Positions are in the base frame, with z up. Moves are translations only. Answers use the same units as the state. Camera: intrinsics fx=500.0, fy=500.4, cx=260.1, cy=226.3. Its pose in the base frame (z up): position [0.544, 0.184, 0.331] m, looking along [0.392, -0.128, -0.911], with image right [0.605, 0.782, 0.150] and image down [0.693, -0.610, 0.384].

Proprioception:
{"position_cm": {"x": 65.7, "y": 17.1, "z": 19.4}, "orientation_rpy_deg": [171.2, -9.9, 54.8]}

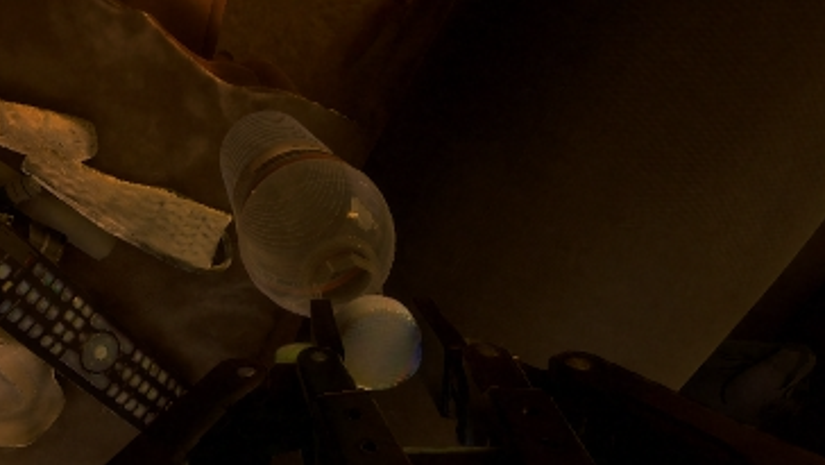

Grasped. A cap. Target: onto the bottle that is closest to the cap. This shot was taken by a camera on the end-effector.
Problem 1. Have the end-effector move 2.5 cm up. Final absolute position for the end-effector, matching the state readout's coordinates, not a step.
{"x": 65.7, "y": 17.1, "z": 21.9}

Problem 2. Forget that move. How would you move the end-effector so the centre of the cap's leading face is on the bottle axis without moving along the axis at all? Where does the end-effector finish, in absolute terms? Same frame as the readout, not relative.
{"x": 64.5, "y": 17.4, "z": 19.4}
